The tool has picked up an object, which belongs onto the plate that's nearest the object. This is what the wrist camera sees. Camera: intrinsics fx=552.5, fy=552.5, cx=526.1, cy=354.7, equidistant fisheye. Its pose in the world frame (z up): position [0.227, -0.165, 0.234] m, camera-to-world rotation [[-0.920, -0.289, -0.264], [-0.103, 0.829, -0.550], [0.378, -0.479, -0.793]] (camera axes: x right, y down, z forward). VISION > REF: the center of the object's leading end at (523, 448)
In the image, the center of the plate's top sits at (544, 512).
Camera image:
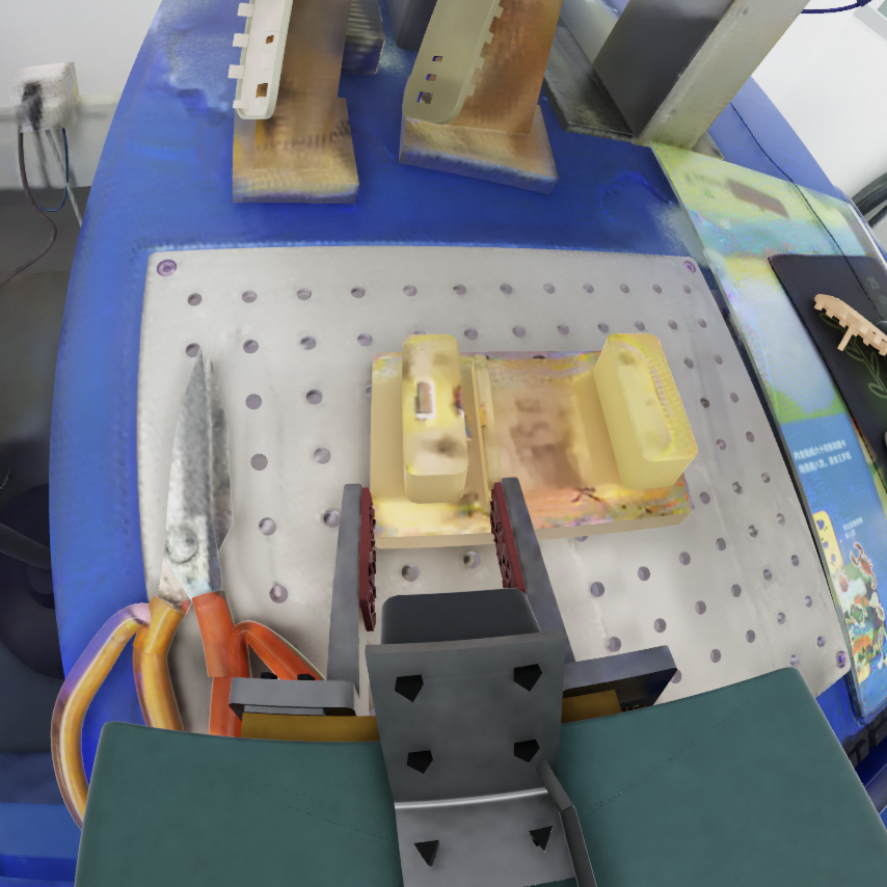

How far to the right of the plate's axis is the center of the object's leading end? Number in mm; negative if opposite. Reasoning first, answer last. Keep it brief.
Leading end at (523, 448), plate at (544, 512)
Gap along the axis ≈ 20.6 mm
Pushed straight on, it lands at (504, 465)
Its miss has a component of 40.5 px to the left
Scale that way ≈ 2.32 px/mm
Offset = 40.5 / 2.32 = 17.5 mm
So: -17.5
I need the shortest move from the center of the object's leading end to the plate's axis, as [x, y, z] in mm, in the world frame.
[-19.3, 16.1, 0.0]
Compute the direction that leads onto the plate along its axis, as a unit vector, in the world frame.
[0.00, 0.00, -1.00]
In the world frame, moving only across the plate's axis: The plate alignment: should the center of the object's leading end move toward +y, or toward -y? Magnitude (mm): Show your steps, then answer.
Move to the right ≈ 17.4 mm, along [-0.99, -0.11, 0.00]
Move toward the bottom of the picture ≈ 18.1 mm, along [-0.11, 0.99, 0.00]
y: 17.4 × -0.11 + 18.1 × 0.99 = 16.0 mm
So: +y, 16.0 mm
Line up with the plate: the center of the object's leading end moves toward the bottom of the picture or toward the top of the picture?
down
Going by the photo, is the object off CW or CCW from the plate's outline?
It's off 11° CW.
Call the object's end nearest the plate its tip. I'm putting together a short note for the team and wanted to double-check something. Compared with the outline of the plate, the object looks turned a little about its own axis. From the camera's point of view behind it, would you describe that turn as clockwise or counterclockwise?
Clockwise
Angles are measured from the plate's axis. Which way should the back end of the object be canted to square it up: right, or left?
It should be canted right.
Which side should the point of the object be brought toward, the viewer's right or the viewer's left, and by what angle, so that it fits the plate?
The viewer's left, 13°
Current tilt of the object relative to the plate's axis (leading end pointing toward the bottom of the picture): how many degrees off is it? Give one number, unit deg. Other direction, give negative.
9
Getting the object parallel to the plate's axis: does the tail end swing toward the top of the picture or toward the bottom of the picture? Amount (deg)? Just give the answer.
down, 9°
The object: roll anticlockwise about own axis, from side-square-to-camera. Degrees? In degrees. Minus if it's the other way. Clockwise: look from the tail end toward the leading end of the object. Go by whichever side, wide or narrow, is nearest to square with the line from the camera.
23
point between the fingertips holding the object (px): (432, 503)
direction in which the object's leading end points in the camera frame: [-0.16, 0.64, 0.75]
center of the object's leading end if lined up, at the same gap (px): (566, 499)
